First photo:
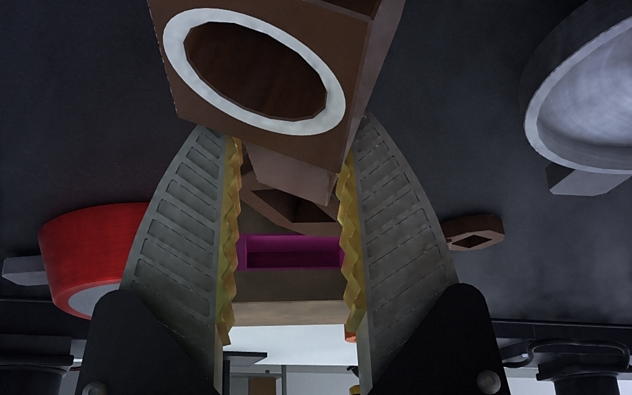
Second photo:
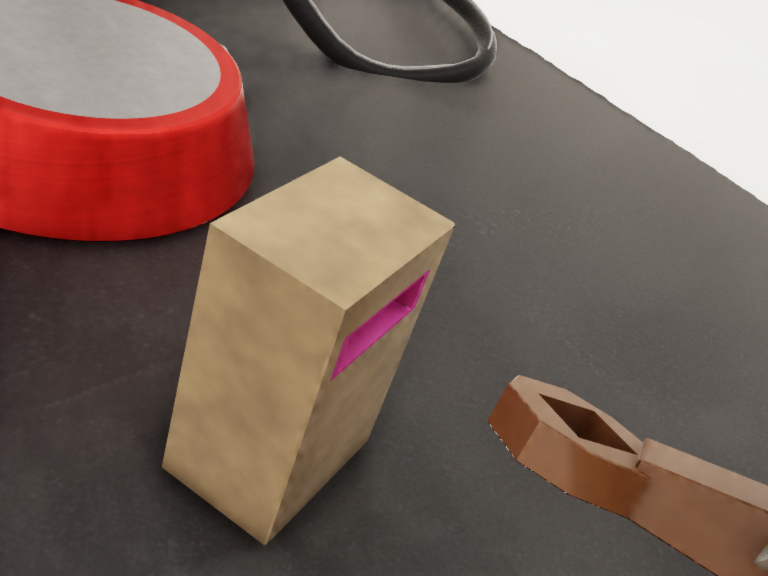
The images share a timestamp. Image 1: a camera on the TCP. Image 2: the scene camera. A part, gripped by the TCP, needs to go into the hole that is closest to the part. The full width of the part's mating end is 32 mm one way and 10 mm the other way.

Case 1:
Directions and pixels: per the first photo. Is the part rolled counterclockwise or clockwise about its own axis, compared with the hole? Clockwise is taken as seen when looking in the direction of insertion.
Clockwise
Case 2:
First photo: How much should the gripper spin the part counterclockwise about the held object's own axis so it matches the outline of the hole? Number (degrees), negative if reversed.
22
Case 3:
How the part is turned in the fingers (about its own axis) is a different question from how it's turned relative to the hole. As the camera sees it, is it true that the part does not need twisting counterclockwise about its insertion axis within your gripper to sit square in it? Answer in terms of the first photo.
No
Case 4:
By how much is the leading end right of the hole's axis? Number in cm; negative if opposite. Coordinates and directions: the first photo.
-0.05
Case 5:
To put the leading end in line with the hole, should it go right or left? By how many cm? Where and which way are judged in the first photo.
0.05 cm right
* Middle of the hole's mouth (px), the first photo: [295, 251]
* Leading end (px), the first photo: [297, 215]
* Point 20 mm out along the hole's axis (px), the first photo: [297, 230]
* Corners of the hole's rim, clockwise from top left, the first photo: [245, 236], [344, 234], [346, 266], [245, 268]
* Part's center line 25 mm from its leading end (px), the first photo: [301, 178]
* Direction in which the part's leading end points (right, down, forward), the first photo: [-0.06, 0.39, 0.92]
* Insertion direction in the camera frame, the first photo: [-0.07, 0.39, 0.92]
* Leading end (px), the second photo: [502, 397]
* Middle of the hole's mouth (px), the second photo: [383, 321]
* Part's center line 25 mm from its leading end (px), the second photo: [604, 461]
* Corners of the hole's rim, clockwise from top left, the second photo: [350, 336], [424, 275], [410, 309], [337, 373]
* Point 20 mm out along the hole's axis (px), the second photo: [456, 368]
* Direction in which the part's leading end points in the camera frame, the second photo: [-0.82, -0.50, 0.27]
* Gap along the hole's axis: 3.19 cm
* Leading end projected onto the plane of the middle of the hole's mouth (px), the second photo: [384, 321]
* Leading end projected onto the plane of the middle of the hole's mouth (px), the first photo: [293, 250]
